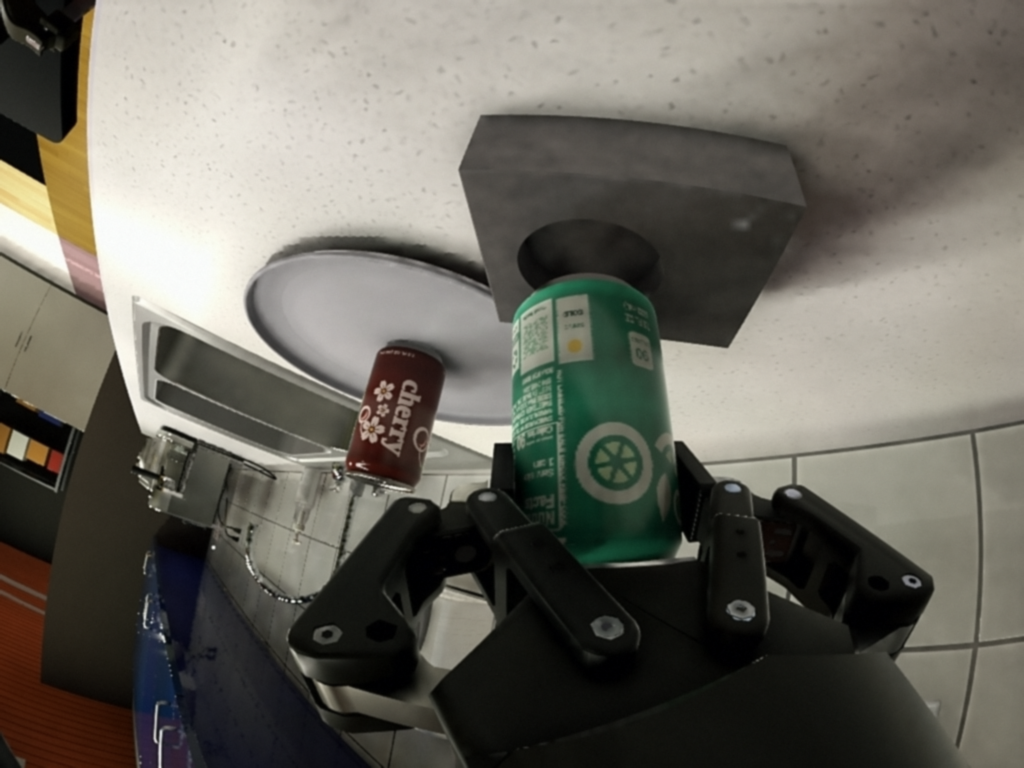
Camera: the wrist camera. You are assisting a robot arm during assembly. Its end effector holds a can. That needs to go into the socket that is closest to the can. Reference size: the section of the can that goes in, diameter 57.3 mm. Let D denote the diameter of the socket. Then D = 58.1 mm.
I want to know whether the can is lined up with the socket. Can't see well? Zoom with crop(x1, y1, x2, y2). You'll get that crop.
crop(350, 220, 800, 670)
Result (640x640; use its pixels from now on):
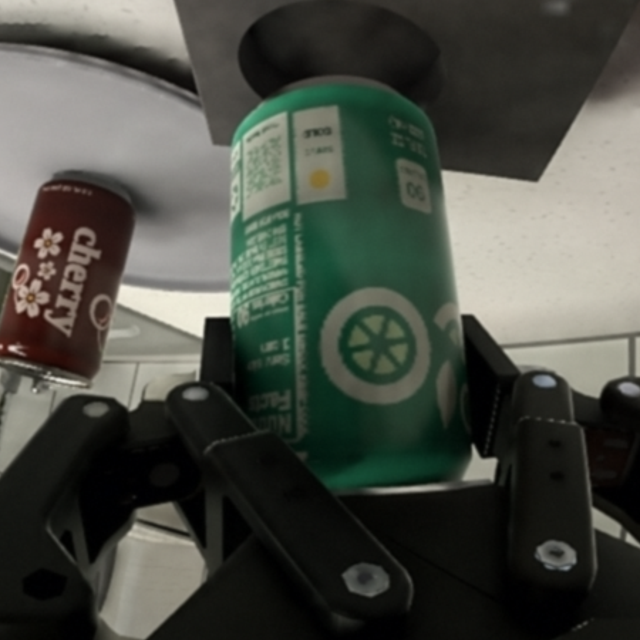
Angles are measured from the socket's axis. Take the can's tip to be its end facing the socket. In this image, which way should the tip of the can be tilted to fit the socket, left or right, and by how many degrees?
Right, 9.8 degrees
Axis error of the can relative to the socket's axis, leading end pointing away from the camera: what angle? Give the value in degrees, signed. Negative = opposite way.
1.1
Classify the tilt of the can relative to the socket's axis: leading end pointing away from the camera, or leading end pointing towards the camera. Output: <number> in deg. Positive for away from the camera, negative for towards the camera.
1.1
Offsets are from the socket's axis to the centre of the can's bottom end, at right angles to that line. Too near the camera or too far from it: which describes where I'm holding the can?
Too far from it.
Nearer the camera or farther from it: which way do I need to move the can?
Nearer the camera.
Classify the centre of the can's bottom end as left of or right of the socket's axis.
left
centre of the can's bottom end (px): x=331, y=123
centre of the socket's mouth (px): x=341, y=71
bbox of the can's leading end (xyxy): [250, 72, 412, 164]
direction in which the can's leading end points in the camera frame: [0.01, -0.91, 0.41]
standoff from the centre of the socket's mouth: 9 mm
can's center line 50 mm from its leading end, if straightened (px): x=309, y=288
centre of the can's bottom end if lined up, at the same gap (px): x=338, y=97
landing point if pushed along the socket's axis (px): x=334, y=98
